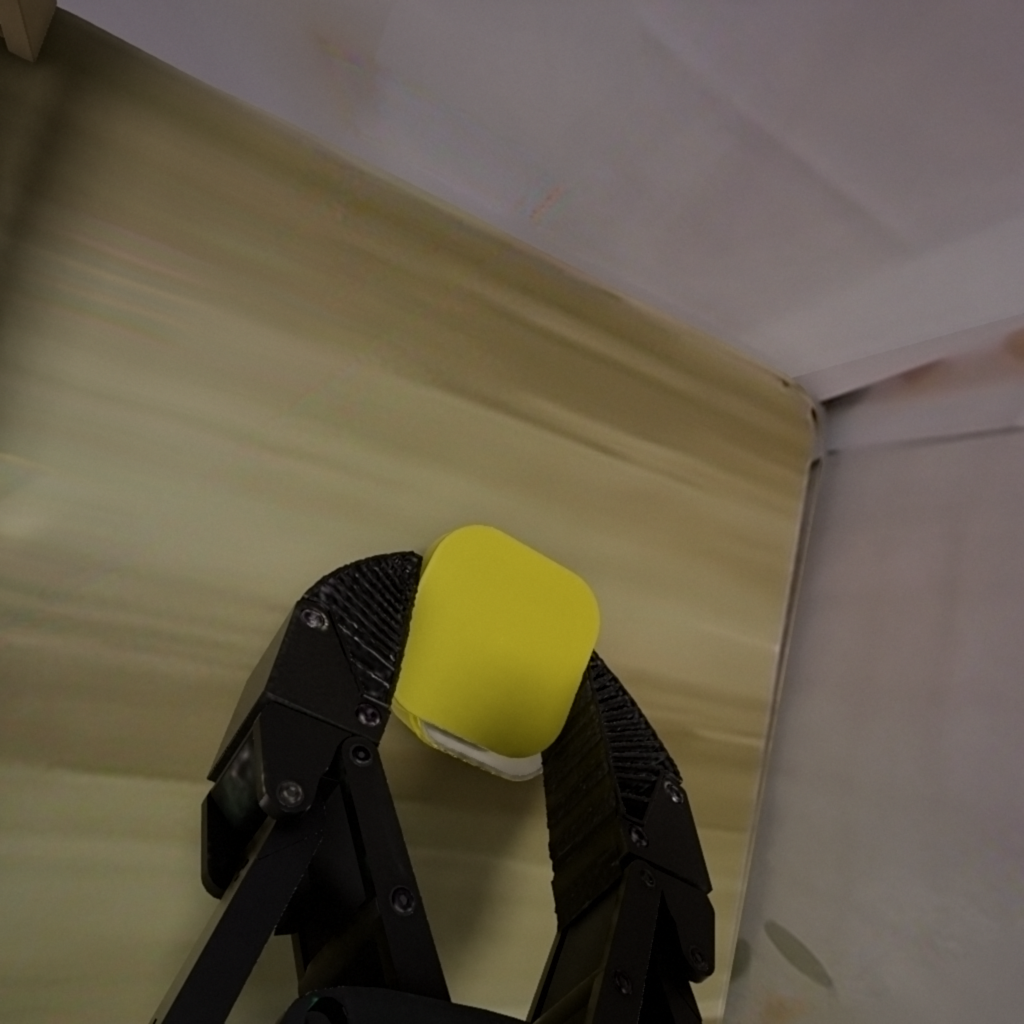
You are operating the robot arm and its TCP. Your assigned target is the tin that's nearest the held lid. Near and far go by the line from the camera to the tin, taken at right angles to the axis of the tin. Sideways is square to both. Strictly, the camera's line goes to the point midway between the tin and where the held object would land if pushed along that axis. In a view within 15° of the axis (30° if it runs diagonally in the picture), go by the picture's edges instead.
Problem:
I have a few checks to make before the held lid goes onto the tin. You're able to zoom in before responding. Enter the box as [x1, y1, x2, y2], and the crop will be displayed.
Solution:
[200, 350, 680, 830]
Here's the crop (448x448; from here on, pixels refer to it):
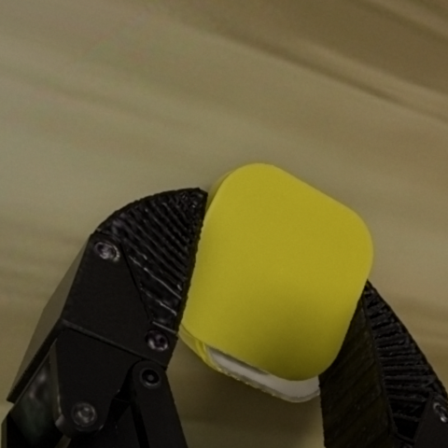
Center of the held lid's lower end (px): [267, 269]
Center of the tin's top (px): [290, 313]
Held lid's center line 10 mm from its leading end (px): [279, 270]
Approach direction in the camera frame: [-0.43, 0.03, 0.90]

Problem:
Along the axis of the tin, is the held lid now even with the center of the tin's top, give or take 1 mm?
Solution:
No
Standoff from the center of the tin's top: 1.58 cm
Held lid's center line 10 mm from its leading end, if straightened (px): [281, 274]

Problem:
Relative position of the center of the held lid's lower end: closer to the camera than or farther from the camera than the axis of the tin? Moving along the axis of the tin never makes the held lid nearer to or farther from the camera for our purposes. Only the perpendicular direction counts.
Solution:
Closer

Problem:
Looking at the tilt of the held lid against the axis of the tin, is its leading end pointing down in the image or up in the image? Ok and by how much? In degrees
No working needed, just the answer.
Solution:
Down, 6.1°

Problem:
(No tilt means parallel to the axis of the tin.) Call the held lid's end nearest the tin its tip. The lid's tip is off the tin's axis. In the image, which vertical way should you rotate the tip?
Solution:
Up

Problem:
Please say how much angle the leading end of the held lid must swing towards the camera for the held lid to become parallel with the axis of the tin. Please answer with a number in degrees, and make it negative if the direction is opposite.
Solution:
5.4

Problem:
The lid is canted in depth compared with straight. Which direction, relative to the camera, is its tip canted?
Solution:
Away from the camera
